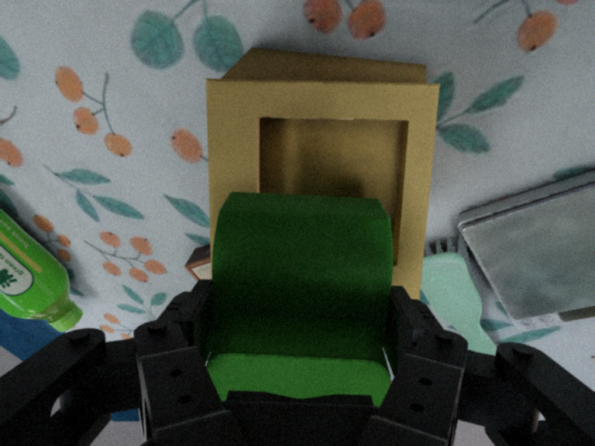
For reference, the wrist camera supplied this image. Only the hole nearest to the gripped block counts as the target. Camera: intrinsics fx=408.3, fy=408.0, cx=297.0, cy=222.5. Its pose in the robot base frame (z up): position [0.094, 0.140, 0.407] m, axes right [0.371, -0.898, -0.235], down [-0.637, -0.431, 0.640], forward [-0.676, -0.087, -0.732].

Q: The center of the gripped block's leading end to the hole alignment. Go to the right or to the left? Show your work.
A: Leading end at (301, 263), hole at (329, 194)
Gap along the axis ≈ 10.9 mm
Pushed straight in, it lands at (301, 255)
Its miss has a component of 27.6 px to the left
Scale that way ≈ 2.18 px/mm
Offset = 27.6 / 2.18 = 12.7 mm
So: right

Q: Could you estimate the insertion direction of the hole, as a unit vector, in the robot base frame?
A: [-0.51, 0.00, -0.86]

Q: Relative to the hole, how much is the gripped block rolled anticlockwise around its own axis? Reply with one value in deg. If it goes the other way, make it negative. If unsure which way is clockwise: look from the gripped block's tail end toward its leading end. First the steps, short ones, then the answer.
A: Across its leading end, its midline runs from (231, 259) to (371, 266)
Matched to the hole, that would run from (231, 261) to (371, 265)
So it's rolled about 1° clockwise
So: -1

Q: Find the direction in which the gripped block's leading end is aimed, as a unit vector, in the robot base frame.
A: [-0.41, 0.05, -0.91]

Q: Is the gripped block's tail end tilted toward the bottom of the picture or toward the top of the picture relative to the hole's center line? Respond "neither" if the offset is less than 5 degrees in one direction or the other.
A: down

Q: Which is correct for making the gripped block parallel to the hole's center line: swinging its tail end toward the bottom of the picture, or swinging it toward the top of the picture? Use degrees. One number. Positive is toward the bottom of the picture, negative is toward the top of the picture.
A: -7

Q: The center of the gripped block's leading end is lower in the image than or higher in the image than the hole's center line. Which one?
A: lower

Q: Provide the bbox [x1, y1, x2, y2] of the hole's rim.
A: [256, 116, 408, 266]

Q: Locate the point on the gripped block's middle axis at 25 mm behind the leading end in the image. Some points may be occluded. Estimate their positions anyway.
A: (300, 291)

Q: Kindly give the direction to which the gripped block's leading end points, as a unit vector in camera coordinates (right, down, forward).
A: [0.02, -0.34, 0.94]

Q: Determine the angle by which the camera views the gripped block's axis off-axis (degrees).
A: 26

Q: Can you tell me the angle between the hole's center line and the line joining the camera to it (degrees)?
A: 10

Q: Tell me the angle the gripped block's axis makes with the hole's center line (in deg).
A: 7
